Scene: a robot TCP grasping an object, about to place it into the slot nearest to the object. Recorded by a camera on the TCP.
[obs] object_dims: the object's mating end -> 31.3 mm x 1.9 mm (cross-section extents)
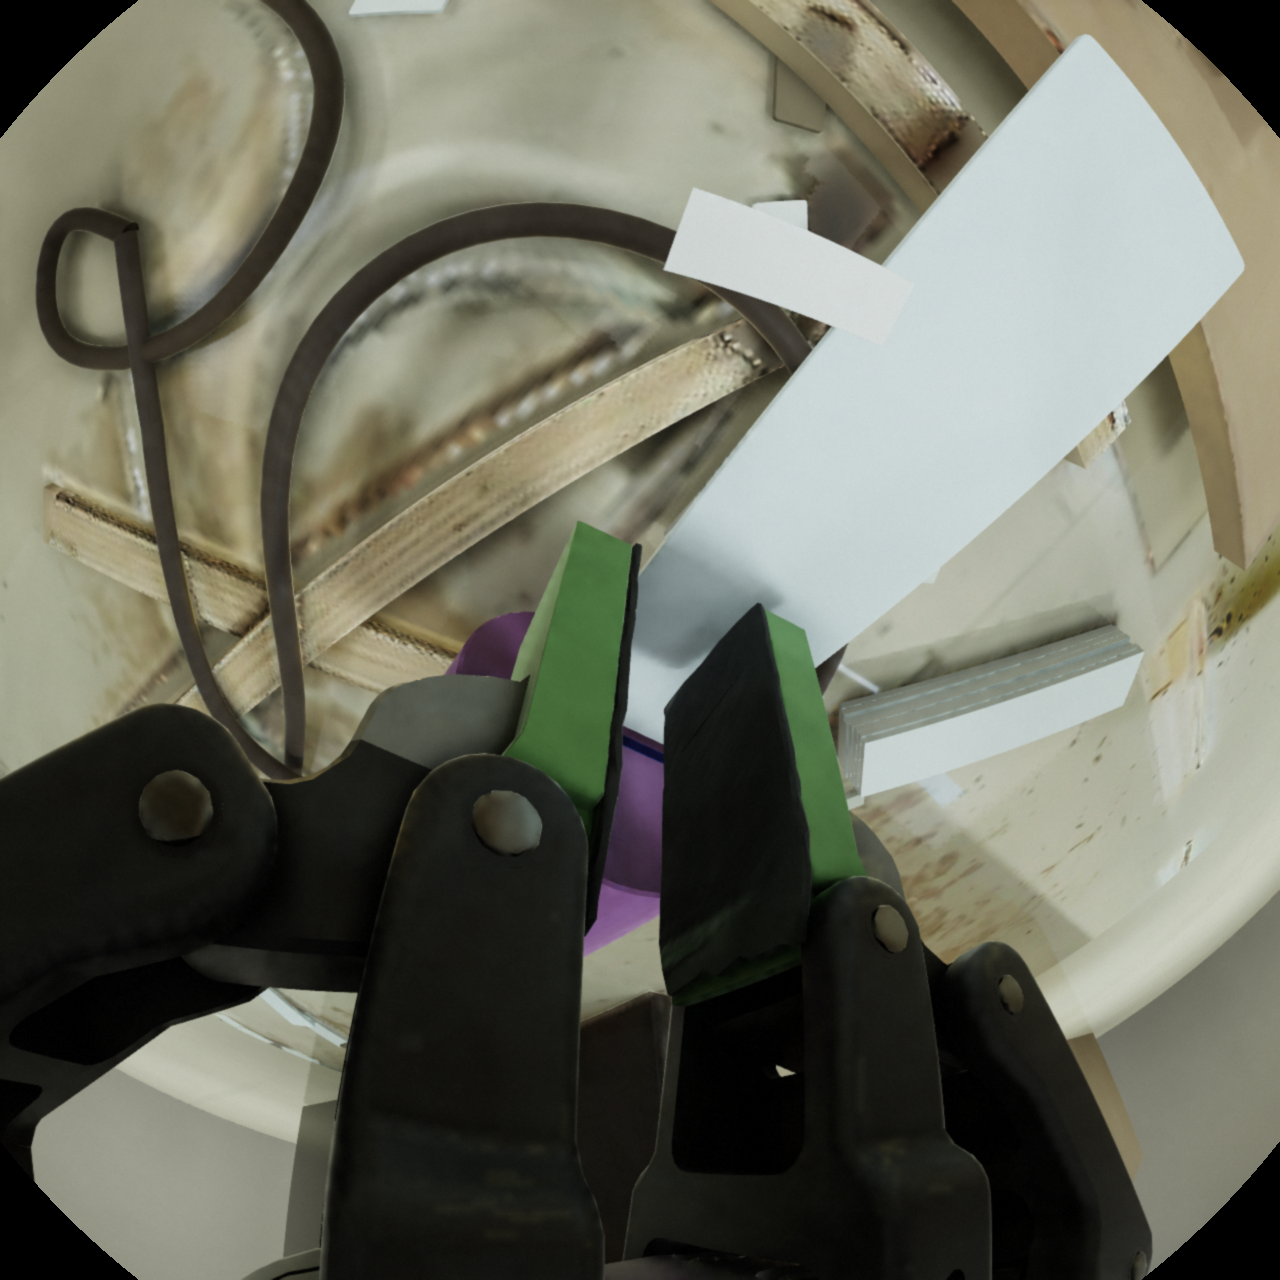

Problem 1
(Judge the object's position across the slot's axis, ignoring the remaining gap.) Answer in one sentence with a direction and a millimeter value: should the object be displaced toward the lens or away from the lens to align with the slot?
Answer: It should be displaced 2.1 mm toward the lens.
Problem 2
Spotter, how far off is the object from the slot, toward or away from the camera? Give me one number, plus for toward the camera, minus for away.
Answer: -2.1 mm
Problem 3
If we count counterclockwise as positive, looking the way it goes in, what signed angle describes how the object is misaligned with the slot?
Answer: -7°
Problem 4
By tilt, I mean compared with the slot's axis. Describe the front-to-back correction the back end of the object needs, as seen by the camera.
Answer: Leaning away from the camera
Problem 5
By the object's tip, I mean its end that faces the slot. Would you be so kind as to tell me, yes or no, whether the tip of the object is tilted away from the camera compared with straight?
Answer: Yes
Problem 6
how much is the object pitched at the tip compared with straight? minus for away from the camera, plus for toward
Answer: -17°
